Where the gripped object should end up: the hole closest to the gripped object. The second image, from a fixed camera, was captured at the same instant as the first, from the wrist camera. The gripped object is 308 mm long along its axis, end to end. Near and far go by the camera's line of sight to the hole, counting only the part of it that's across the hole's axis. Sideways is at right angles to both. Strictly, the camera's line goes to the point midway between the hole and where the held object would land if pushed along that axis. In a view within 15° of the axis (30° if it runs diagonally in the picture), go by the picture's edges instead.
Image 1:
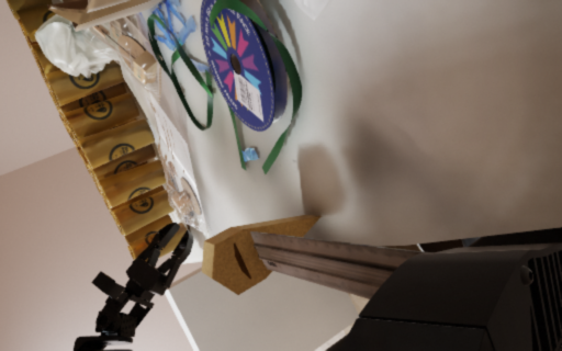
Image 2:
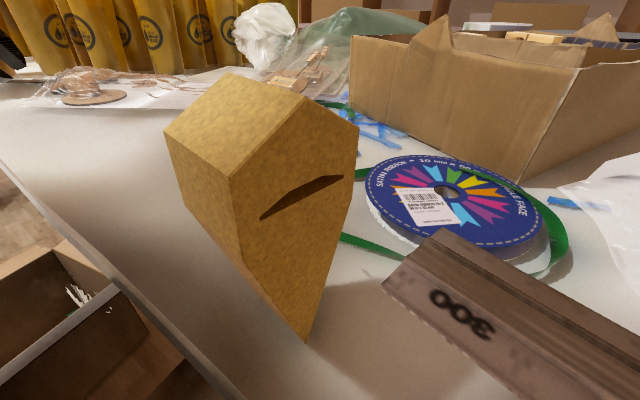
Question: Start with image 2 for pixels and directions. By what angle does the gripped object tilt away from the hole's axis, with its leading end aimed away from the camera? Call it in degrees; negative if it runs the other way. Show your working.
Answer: Leading end at (415, 250)
30 mm back along its center line: (542, 332)
If it were straight, that would be at (547, 326)
The difference has a component of 0.7 px away from the camera
At about 0.84 px/mm, that's 0.7 / 0.84 = 0.8 mm
Its rear end leans asin(0.8 / 30) = 2° that way, so its leading end points toward the camera
Answer: -2
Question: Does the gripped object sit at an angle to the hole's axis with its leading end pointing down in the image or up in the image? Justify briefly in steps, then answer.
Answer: Leading end at (415, 250)
30 mm back along its center line: (542, 332)
If it were straight, that would be at (547, 326)
The difference has a component of 7.0 px down in the image
At about 4.87 px/mm, that's 7.0 / 4.87 = 1.4 mm
Its rear end leans asin(1.4 / 30) = 3° that way, so its leading end points up in the image
Answer: Up
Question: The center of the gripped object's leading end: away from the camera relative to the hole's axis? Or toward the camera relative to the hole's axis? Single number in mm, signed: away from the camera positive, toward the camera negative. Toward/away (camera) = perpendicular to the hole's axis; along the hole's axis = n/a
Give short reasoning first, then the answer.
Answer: Image 2: leading end at (415, 250), hole at (306, 190)
Image 1: leading end at (257, 250), hole at (240, 262)
Let g be the gap along the axis, d the offset away from image 2's camera, and s the offset downward in image 2
s ≈ -0.7 mm
In image 2 it looks 32.7 mm out along the axis: 0.79 g + 0.62 d = 32.7
In image 1 it looks -12.3 mm across the axis (down is positive): -0.99 d - 0.11 s = -12.3
Solving: g = 31.6 mm, d = 12.5 mm
Answer: 12.5
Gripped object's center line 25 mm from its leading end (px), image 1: (272, 254)
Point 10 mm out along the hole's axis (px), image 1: (244, 263)
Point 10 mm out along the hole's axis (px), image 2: (331, 204)
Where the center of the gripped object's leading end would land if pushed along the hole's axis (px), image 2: (328, 200)
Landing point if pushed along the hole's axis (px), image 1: (244, 247)
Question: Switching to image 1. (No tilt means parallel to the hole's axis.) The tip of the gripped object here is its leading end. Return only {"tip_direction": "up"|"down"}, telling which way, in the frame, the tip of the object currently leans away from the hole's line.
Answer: {"tip_direction": "down"}
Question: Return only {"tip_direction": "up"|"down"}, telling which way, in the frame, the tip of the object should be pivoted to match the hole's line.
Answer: {"tip_direction": "up"}
